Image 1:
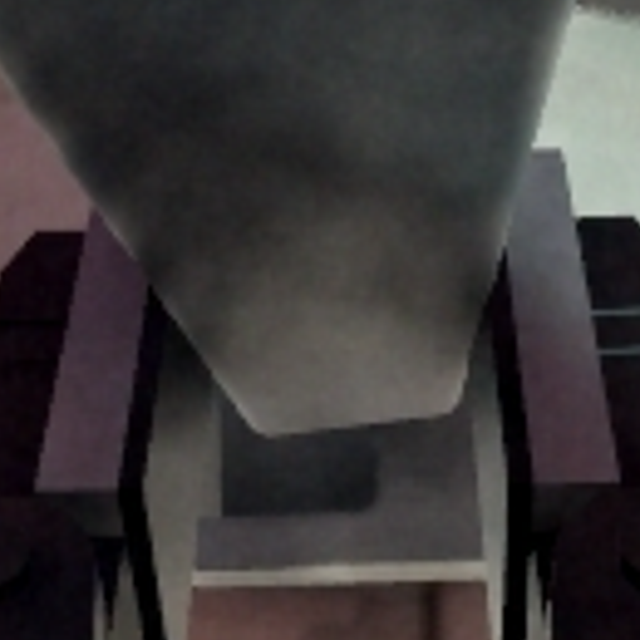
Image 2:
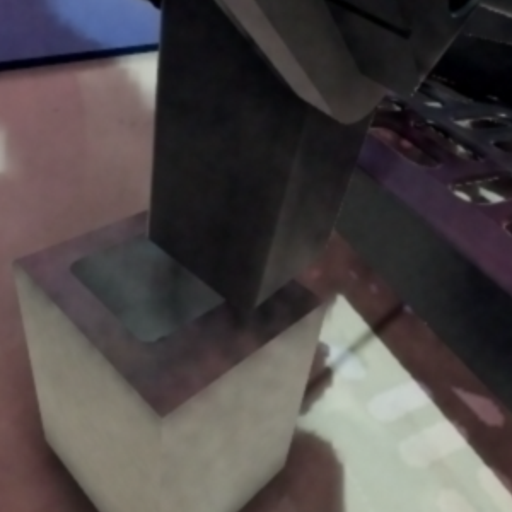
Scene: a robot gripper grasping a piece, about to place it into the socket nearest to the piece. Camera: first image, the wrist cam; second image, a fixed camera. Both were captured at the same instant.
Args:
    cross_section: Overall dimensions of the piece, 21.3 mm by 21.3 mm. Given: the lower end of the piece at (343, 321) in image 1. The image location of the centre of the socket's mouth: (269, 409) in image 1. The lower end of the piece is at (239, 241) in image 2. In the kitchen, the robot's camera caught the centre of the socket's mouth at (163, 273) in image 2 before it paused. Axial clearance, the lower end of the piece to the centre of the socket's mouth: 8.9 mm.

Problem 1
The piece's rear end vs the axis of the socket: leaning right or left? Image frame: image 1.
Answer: right
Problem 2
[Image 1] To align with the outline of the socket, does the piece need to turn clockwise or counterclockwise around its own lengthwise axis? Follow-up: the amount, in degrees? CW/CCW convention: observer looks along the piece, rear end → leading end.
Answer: 5 degrees clockwise
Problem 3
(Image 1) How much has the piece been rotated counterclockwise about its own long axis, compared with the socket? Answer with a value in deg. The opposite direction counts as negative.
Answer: 5
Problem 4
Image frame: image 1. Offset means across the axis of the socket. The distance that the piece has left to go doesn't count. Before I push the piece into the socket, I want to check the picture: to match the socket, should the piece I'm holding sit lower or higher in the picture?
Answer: lower
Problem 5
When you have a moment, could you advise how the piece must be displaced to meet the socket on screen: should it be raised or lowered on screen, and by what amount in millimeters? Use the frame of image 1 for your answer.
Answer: Lowered, 8 mm
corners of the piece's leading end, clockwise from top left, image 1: (225, 231), (434, 204), (463, 412), (250, 439)
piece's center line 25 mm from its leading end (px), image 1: (335, 272)
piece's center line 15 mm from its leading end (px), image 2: (256, 162)
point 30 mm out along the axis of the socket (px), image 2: (167, 102)
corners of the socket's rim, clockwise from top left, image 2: (63, 265), (175, 219), (258, 281), (146, 347)
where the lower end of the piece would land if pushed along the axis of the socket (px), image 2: (234, 284)
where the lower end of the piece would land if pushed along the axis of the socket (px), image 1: (353, 335)
